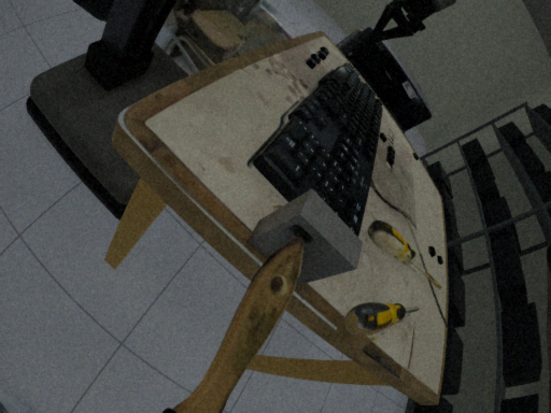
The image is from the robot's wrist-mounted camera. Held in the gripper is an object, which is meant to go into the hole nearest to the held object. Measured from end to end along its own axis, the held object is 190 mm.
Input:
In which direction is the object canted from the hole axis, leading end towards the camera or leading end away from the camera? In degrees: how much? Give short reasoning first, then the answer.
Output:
If it were straight, the object would be seen about 52° from end-on
It's seen about 55° from end-on
Its back end leans 55 - 52 = 3° away from the camera, so its leading end points towards the camera
Final answer: 3° towards
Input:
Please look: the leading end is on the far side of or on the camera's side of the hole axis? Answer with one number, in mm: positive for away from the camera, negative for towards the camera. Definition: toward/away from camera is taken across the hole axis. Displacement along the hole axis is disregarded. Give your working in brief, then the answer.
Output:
Leading end at (299, 238), hole at (301, 234)
Gap along the axis ≈ 11.7 mm
Pushed straight in, it lands at (305, 224)
Its miss has a component of 10.8 px towards the camera
Scale that way ≈ 1.06 px/mm
Offset = 10.8 / 1.06 = 10.2 mm
Final answer: -10.2
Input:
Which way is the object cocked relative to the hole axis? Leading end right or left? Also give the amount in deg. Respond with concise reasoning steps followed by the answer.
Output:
Leading end at (299, 238)
50 mm back along its center line: (259, 314)
If it were straight, that would be at (264, 314)
The difference has a component of 4.9 px left
At about 2.13 px/mm, that's 4.9 / 2.13 = 2.3 mm
Its back end leans asin(2.3 / 50) = 3° that way, so its leading end points right
Final answer: 3° right
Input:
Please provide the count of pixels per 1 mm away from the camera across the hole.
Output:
1.0
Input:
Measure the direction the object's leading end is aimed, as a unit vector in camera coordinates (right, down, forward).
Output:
[0.42, -0.66, 0.62]
